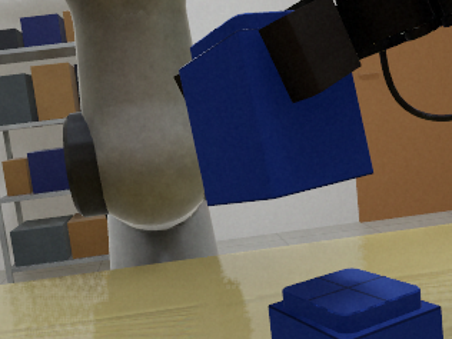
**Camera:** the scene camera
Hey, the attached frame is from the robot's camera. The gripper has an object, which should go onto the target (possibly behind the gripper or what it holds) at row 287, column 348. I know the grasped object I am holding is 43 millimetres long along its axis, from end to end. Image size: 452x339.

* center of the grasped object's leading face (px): (286, 190)
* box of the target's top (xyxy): [276, 265, 427, 316]
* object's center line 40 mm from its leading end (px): (254, 41)
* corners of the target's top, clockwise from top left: (276, 287), (351, 265), (427, 287), (343, 316)
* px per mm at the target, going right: 4.0
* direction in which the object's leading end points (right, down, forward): [0.21, 0.98, 0.01]
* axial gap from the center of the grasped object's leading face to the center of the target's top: 26.9 mm
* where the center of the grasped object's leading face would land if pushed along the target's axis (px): (296, 289)
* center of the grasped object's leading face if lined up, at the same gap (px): (339, 186)
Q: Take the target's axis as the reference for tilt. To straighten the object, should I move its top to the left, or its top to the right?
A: Top to the right
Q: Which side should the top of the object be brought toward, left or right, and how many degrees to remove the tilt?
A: Right, 7°
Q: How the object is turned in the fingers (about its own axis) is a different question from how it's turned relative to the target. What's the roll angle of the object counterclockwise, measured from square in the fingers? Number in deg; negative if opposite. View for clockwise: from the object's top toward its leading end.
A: -6
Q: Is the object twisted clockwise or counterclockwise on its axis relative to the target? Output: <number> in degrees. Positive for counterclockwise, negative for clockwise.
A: +3
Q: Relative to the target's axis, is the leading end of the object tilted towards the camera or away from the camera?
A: towards
